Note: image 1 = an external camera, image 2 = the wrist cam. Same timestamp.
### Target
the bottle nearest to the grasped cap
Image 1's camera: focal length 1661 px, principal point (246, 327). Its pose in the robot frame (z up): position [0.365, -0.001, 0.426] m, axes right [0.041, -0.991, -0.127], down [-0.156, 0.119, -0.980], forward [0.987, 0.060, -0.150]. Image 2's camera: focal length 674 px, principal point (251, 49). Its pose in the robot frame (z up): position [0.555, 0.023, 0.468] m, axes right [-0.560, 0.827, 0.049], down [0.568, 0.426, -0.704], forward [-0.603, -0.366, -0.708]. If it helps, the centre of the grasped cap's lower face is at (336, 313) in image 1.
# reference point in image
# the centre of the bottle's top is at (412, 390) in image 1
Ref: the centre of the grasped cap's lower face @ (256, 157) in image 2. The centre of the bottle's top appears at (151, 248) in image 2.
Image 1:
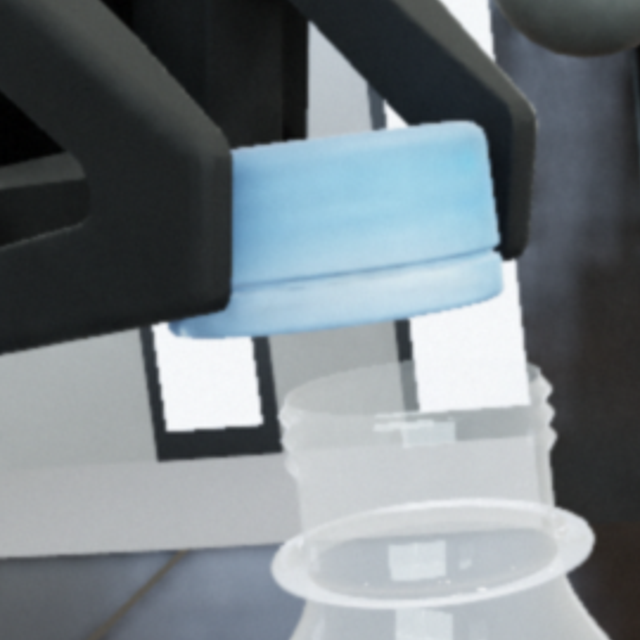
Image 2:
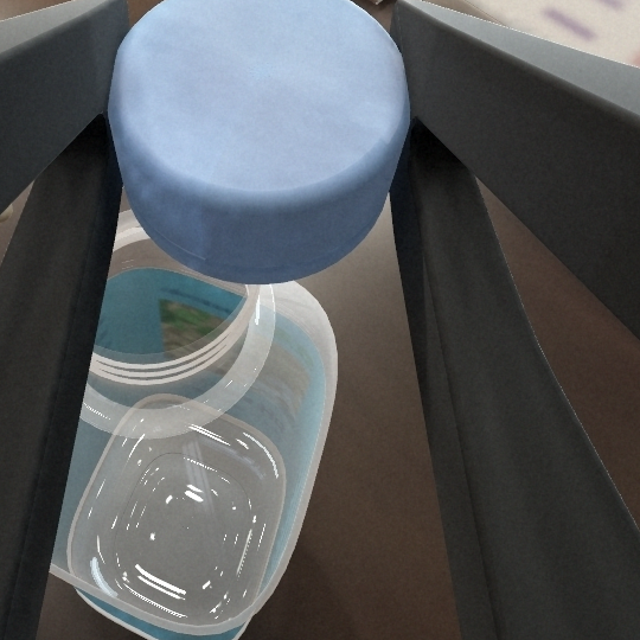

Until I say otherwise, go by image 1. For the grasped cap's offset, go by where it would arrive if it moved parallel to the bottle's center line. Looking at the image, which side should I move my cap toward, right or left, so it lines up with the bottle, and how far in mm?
Right, 6.3 mm
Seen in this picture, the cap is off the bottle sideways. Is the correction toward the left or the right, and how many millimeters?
Toward the right, 6.3 mm
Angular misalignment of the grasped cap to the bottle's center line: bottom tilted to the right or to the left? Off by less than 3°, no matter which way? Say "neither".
neither
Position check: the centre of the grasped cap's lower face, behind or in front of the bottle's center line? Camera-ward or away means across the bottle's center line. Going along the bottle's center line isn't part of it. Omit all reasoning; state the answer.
In front
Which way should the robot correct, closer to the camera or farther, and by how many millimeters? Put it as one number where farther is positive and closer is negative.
+12.0 mm
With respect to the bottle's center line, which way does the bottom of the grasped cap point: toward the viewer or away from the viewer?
Toward
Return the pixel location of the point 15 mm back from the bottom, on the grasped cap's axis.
(315, 149)
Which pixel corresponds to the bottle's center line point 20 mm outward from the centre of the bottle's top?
(389, 189)
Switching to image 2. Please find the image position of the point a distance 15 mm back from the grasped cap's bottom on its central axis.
(259, 75)
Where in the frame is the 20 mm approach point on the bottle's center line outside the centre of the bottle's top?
(140, 148)
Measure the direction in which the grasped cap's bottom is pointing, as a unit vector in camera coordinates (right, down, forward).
[-0.02, 0.66, 0.75]
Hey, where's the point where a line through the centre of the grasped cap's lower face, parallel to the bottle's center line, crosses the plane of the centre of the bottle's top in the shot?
(251, 205)
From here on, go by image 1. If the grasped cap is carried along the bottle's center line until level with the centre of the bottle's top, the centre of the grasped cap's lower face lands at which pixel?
(349, 423)
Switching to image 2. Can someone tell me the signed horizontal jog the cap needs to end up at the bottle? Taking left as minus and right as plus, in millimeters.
-12.3 mm
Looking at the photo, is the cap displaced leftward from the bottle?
No
